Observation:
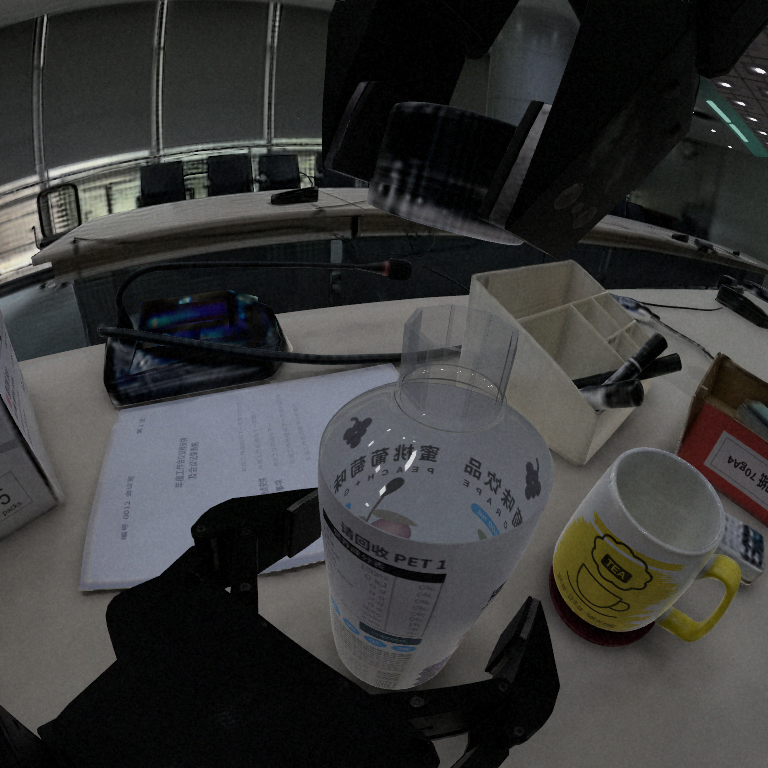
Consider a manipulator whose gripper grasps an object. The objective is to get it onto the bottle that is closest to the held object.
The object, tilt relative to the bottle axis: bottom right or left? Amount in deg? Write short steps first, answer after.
Bottom at (445, 218)
20 mm back along its center line: (471, 122)
If it were straight, that would be at (455, 119)
The difference has a component of 15.5 px right
At about 5.36 px/mm, that's 15.5 / 5.36 = 2.9 mm
Its rear end leans asin(2.9 / 20) = 8° that way, so its bottom points left
Final answer: Left, 8°

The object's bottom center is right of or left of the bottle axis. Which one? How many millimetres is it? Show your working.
Bottom at (445, 218), bottle at (463, 326)
Gap along the axis ≈ 23.3 mm
Pushed straight on, it lands at (433, 324)
Its miss has a component of 30.7 px left
Scale that way ≈ 4.55 px/mm
Offset = 30.7 / 4.55 = 6.7 mm
Final answer: Left, 6.7 mm

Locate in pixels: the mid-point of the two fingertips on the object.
(441, 207)

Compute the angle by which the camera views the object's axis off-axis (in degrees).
83°

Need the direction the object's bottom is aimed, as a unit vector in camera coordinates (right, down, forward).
[-0.21, 0.81, 0.55]
